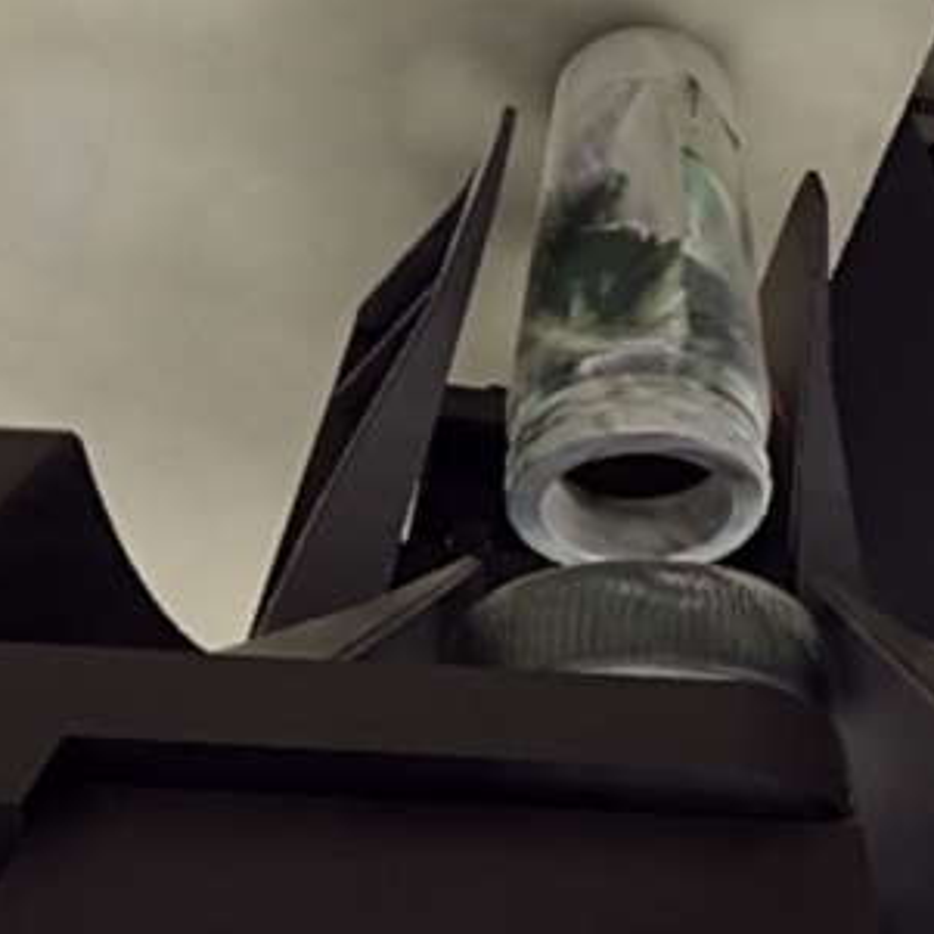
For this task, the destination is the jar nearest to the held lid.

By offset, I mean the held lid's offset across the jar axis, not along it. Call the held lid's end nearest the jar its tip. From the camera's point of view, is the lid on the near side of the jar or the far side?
The near side.
